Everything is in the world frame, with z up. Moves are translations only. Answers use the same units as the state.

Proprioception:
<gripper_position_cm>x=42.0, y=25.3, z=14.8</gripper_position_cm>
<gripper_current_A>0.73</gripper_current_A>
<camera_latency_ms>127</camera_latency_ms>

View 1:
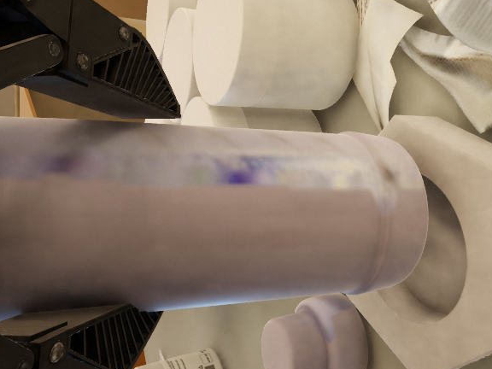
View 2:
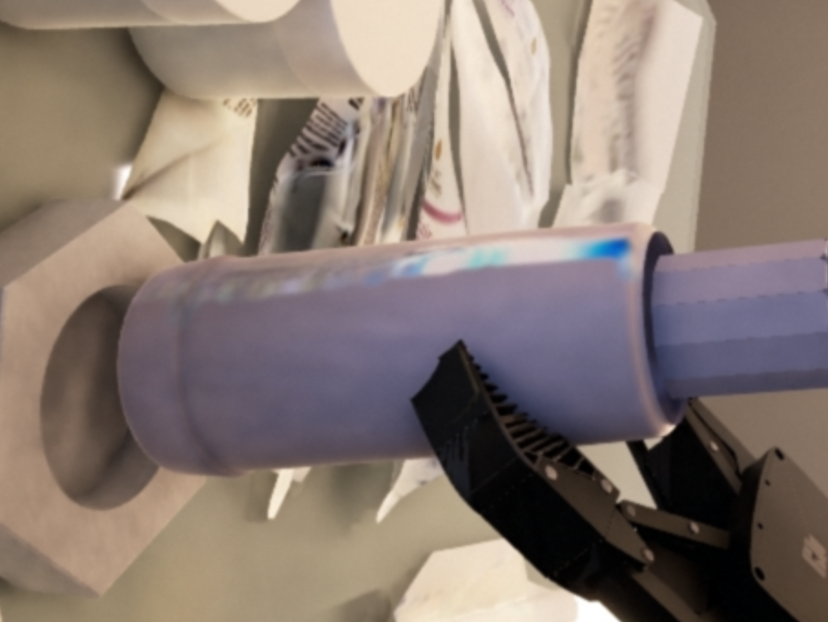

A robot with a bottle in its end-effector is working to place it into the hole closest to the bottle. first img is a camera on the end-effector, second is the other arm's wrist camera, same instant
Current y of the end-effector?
25.3
